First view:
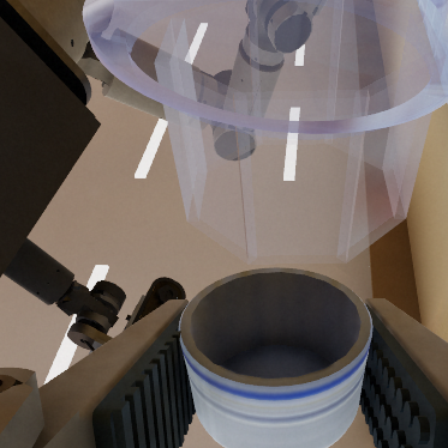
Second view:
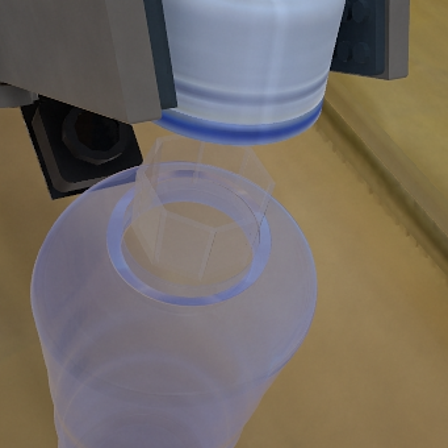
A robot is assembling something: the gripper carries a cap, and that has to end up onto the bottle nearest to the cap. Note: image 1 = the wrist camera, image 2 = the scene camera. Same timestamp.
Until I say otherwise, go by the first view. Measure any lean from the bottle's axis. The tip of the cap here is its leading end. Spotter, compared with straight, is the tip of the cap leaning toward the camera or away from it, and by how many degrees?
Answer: Away from the camera, 11°

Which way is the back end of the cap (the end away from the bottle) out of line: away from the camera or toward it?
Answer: Toward it

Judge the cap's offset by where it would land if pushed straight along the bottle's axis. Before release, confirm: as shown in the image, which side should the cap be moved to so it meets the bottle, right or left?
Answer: Right

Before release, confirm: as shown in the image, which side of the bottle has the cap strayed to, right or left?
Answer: Left

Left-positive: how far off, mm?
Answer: 3.2 mm

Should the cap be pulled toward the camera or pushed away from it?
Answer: pulled

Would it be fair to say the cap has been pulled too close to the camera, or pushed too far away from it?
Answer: pushed

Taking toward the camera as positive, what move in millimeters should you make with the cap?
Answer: 1.9 mm
